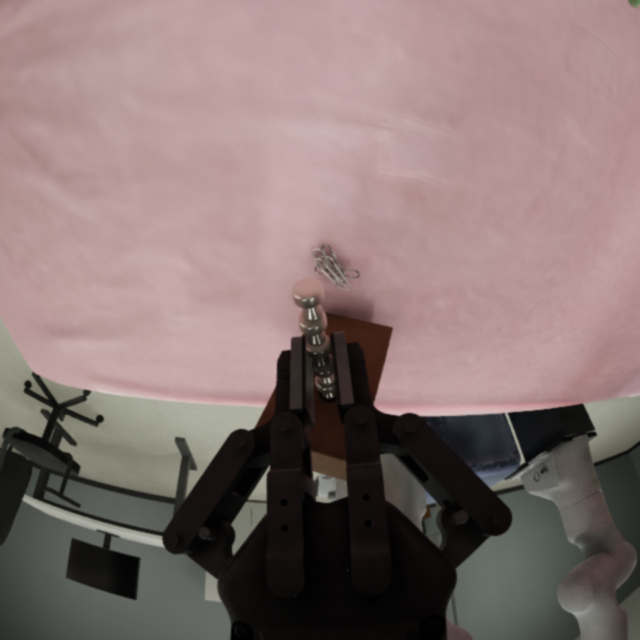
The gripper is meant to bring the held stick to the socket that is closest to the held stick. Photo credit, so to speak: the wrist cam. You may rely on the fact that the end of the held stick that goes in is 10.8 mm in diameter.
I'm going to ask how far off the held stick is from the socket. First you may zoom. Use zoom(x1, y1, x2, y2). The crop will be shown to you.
zoom(280, 360, 380, 460)
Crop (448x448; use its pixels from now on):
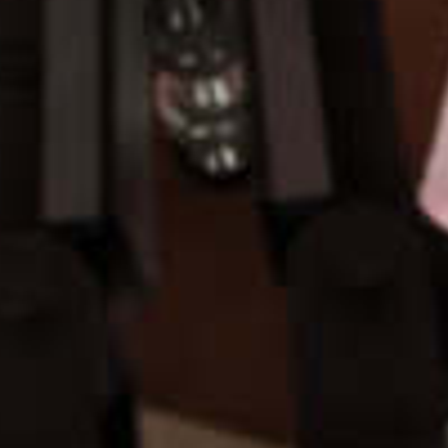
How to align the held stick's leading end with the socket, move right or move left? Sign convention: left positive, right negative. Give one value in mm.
-0.5
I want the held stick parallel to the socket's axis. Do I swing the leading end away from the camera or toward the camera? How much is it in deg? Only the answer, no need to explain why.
Toward, 6°
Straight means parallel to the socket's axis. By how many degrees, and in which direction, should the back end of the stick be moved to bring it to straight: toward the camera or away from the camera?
6°, away from the camera
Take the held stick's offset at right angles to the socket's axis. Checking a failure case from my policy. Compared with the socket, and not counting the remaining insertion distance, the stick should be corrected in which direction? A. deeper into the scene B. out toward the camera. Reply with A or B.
A
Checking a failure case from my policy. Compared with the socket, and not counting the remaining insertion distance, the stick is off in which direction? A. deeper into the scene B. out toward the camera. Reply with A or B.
B
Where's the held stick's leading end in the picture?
x=221, y=149
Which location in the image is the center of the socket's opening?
x=225, y=143
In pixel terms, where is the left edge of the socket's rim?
x=171, y=141
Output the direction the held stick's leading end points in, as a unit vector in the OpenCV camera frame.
[0.14, 0.64, 0.75]
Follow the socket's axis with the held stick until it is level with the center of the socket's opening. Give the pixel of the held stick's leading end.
x=221, y=171
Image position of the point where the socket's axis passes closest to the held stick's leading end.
x=226, y=121
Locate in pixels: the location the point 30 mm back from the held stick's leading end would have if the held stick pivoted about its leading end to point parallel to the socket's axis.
x=226, y=1
